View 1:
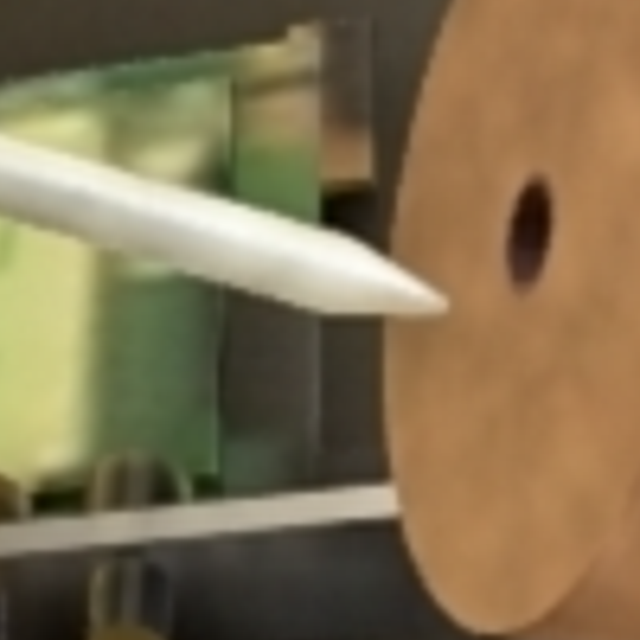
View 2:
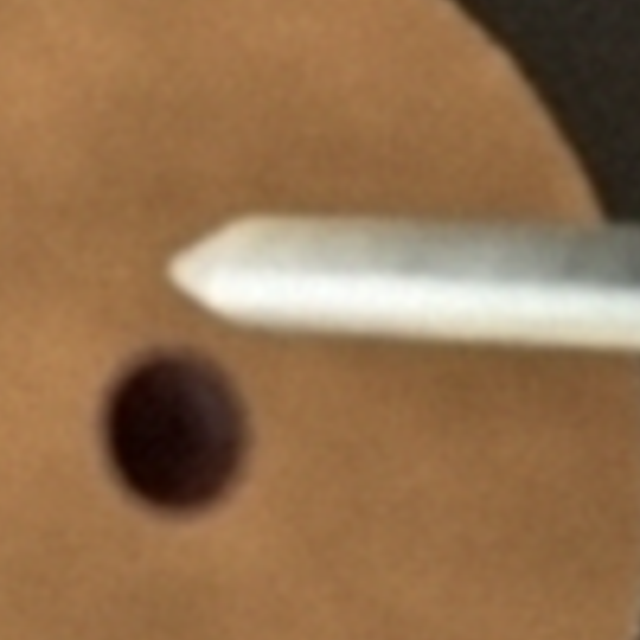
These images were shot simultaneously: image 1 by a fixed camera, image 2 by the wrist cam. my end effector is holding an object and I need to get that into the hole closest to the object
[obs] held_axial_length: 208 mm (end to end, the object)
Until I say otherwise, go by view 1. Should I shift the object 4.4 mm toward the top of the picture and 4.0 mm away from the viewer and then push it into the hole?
Not yet. Swing the object's rear end 8° toward the bottom of the picture, pivoting on its leading end. Then make that move, and guide it straight in.
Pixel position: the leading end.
(443, 306)
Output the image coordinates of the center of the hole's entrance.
(529, 233)
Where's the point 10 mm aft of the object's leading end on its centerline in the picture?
(263, 252)
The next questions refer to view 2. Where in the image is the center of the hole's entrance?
(174, 433)
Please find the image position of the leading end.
(181, 270)
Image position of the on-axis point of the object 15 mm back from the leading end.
(381, 279)
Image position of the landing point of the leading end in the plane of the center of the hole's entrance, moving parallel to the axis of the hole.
(108, 288)
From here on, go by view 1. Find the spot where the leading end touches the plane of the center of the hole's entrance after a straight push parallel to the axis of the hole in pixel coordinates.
(546, 320)
